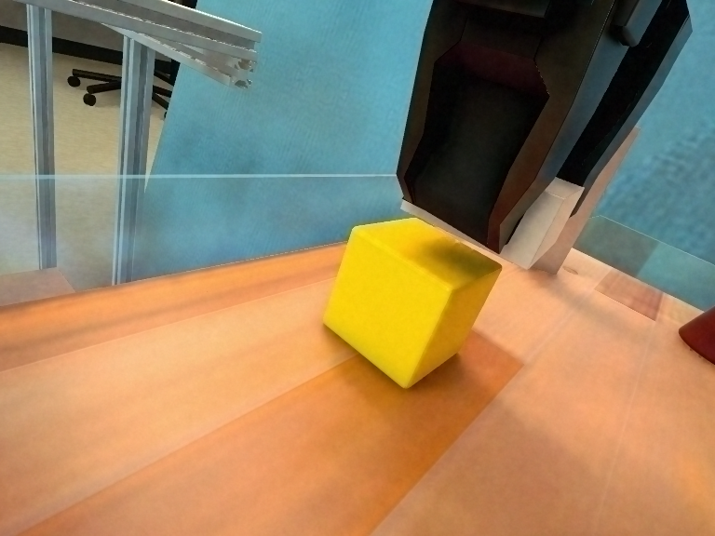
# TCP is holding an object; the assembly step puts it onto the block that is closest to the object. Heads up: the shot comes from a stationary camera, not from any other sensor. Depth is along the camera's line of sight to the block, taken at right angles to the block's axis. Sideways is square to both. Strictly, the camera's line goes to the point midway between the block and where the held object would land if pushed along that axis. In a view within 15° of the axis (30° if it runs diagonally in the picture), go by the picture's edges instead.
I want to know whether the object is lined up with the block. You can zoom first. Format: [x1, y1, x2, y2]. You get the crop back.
[290, 110, 680, 500]
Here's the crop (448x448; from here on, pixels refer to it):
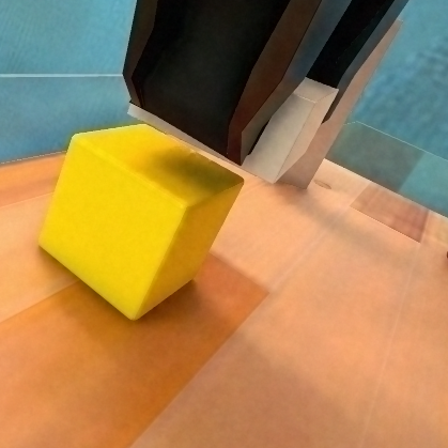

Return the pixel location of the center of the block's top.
(162, 156)

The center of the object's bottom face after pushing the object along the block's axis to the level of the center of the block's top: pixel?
(201, 175)

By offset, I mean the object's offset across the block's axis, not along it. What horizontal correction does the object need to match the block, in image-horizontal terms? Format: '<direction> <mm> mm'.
left 9 mm

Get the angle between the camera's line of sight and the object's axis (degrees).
75

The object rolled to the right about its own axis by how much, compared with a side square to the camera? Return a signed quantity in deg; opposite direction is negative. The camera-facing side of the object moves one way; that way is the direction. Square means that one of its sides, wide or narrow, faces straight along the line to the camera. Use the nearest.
-13

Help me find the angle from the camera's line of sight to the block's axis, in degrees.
71

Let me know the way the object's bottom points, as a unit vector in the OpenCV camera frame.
[-0.27, 0.86, 0.43]

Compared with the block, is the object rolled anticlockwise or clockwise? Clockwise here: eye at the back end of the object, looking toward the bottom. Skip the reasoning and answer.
Anticlockwise

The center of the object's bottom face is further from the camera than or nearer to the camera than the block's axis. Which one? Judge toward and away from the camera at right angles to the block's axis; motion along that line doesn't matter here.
Nearer

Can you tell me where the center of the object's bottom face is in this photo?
(220, 134)

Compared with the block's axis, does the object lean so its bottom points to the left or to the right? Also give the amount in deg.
1° right
